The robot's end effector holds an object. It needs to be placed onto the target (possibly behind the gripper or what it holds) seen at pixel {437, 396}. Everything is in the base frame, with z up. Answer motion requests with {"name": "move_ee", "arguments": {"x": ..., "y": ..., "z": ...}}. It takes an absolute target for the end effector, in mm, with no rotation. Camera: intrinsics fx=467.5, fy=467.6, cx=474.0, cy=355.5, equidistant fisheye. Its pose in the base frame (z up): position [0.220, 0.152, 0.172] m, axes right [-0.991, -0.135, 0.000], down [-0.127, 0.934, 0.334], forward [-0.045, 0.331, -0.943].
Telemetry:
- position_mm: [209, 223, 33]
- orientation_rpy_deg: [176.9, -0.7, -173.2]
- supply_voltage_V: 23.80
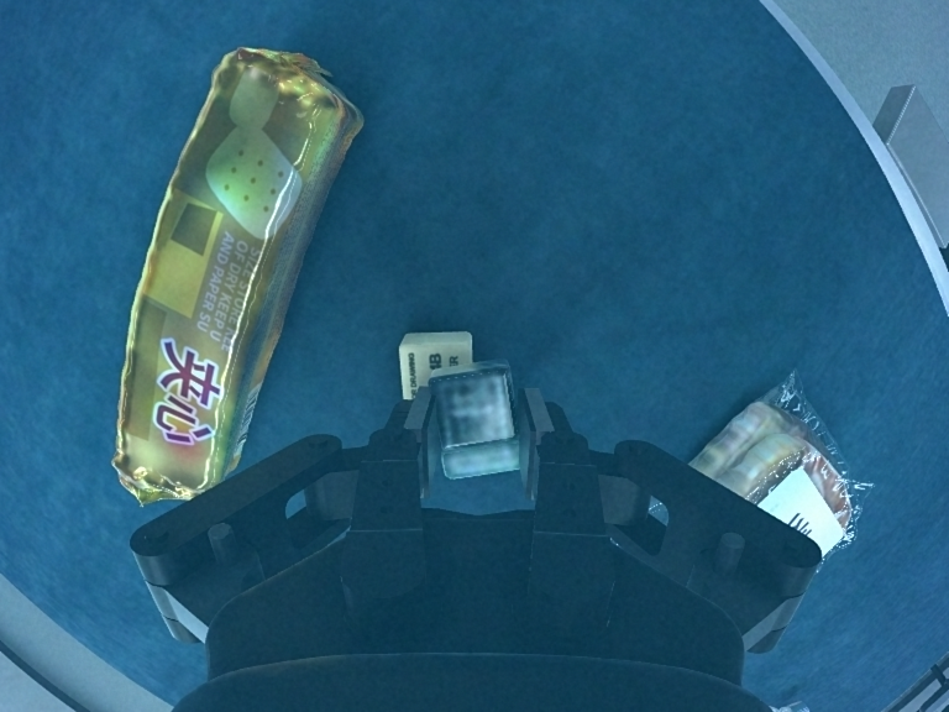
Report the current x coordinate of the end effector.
209 mm

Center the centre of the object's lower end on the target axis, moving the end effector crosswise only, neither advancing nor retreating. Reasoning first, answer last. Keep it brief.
Now at [209, 223, 33]
Move by [15, -1, 0]
x: 209 + 15 = 224
y: 223 - 1 = 222
z: 33 + 0 = 33
So: {"name": "move_ee", "arguments": {"x": 224, "y": 222, "z": 33}}

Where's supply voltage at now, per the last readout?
23.80 V
